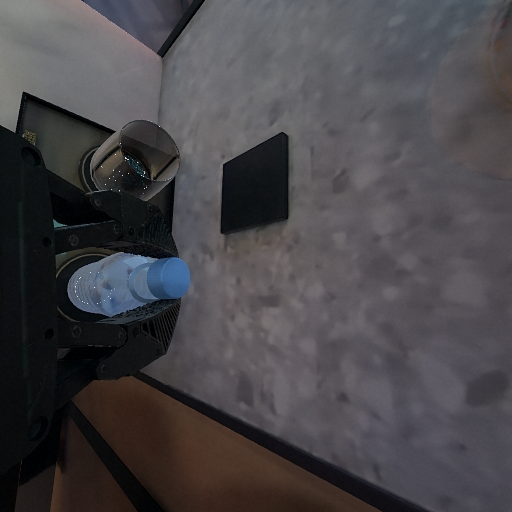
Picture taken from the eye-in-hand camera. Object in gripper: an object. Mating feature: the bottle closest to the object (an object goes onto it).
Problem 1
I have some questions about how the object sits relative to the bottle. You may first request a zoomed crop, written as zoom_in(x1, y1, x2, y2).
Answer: zoom_in(110, 240, 210, 340)
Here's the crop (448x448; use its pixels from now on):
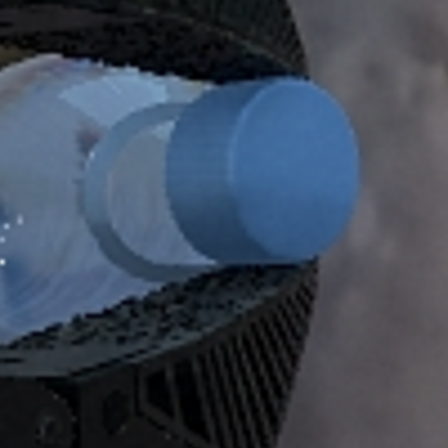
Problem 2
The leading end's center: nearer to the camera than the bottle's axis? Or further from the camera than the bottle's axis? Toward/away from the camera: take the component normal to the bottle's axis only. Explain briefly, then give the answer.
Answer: Leading end at (238,174), bottle at (205,189)
Gap along the axis ≈ 7.0 mm
Pushed straight on, it lands at (218,176)
Its miss has a component of 14.1 px further from the camera
Scale that way ≈ 5.69 px/mm
Offset = 14.1 / 5.69 = 2.5 mm
Final answer: Further
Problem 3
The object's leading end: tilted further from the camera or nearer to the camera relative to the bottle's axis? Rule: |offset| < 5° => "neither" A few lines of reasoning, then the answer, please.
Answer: Leading end at (238,174)
10 mm back along its center line: (282,170)
If it were straight, that would be at (267,170)
The difference has a component of 17.3 px further from the camera
At about 5.74 px/mm, that's 17.3 / 5.74 = 3.0 mm
Its back end leans asin(3.0 / 10) = 17° that way, so its leading end points nearer to the camera
Final answer: Nearer
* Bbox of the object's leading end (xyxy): [163, 83, 302, 265]
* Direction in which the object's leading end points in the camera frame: [-0.89, 0.10, 0.44]
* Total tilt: 18°
